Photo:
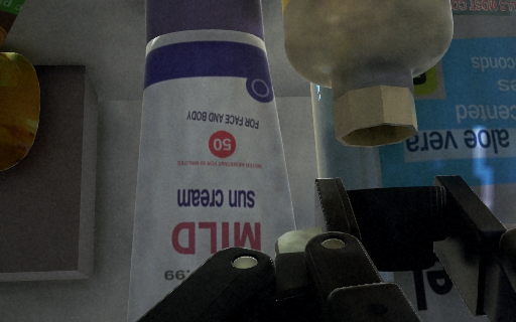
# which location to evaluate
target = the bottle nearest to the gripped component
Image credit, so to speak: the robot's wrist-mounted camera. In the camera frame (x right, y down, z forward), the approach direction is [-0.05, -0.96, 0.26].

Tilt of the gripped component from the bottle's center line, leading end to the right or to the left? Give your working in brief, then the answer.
Leading end at [391, 189]
20 mm back along its center line: [395, 266]
If it were straight, that would be at [399, 265]
The difference has a component of 3.7 px to the left
At about 3.97 px/mm, that's 3.7 / 3.97 = 0.9 mm
Its back end leans asin(0.9 / 20) = 3° that way, so its leading end points to the right
=> right

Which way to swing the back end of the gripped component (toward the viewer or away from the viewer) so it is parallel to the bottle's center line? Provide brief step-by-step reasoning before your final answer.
If it were straight, the gripped component would be seen about 78° from end-on
It's seen about 88° from end-on
Its back end leans 88 - 78 = 10° away from the viewer, so its leading end points toward the viewer
=> toward

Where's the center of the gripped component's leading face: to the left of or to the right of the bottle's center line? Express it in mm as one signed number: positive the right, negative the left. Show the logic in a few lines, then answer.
Leading end at [391, 189], bottle at [377, 136]
Gap along the axis ≈ 14.6 mm
Pushed straight on, it lands at [385, 136]
Its miss has a component of 8.1 px to the right
Scale that way ≈ 3.8 px/mm
Offset = 8.1 / 3.8 = 2.1 mm
=> 2.1

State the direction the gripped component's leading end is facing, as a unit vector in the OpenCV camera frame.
[-0.04, -0.99, 0.10]

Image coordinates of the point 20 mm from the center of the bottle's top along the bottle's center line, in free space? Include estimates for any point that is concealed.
[385, 209]

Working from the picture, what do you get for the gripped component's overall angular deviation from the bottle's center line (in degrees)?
10°
